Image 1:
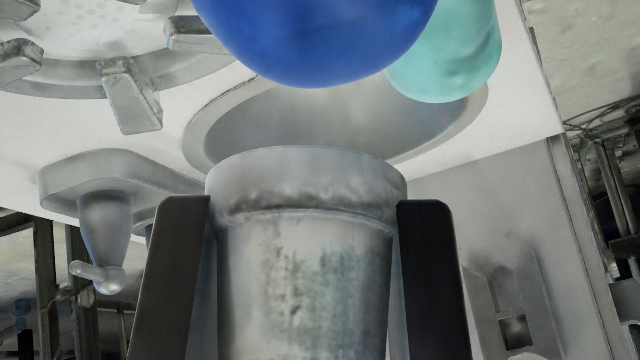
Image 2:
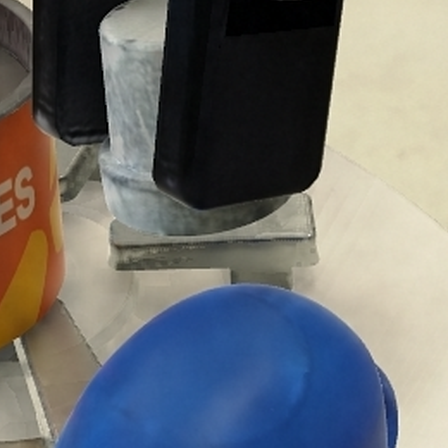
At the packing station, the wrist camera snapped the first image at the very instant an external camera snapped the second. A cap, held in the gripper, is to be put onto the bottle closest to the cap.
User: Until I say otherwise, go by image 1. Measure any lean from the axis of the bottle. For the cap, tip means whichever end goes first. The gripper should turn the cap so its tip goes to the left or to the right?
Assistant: So the tip goes to the left.
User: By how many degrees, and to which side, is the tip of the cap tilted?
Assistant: 11.2° to the right
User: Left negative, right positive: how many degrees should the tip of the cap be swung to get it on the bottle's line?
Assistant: -11.2°
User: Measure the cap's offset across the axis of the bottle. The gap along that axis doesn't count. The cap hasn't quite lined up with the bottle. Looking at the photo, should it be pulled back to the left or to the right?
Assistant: It should be pulled back to the right.
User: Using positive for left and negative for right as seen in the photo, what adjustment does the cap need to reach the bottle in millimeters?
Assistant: -7 mm
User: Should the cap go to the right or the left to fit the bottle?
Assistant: It should go to the right.
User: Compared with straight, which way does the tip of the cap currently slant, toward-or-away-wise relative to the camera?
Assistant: Away from the camera
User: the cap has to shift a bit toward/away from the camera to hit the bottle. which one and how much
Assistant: away, 3 mm
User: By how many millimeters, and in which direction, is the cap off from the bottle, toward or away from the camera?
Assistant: 3 mm toward the camera
